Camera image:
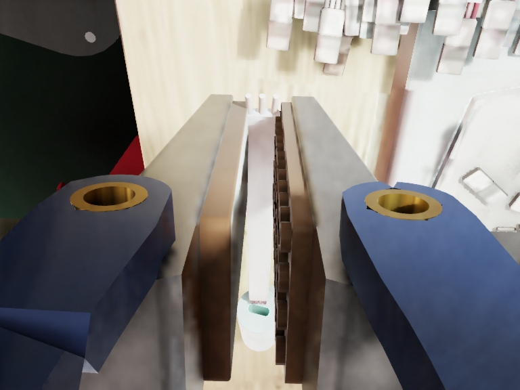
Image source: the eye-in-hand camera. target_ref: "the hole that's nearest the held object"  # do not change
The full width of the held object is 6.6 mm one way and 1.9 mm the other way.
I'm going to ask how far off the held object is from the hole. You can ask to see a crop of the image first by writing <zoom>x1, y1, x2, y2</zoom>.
<zoom>220, 250, 320, 350</zoom>
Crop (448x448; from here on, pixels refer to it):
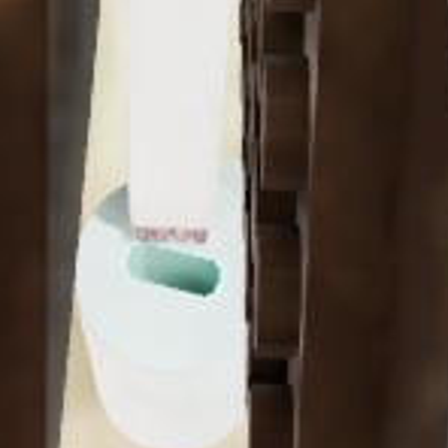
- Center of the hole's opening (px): (173, 269)
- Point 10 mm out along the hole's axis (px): (172, 244)
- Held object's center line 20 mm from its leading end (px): (173, 146)
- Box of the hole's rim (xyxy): [126, 243, 220, 295]
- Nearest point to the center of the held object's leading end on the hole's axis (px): (173, 262)
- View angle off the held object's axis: 18°
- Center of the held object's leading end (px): (171, 236)
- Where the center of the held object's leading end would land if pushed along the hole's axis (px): (172, 242)
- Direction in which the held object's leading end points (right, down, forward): [-0.01, 0.50, 0.87]
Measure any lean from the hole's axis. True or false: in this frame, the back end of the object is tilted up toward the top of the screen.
True
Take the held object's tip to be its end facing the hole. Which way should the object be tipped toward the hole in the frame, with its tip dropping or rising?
rising
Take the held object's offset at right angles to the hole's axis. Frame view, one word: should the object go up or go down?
down
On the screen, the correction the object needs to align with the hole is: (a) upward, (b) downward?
(b) downward
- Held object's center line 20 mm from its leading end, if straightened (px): (169, 178)
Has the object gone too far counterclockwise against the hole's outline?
Yes
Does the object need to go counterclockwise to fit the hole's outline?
No
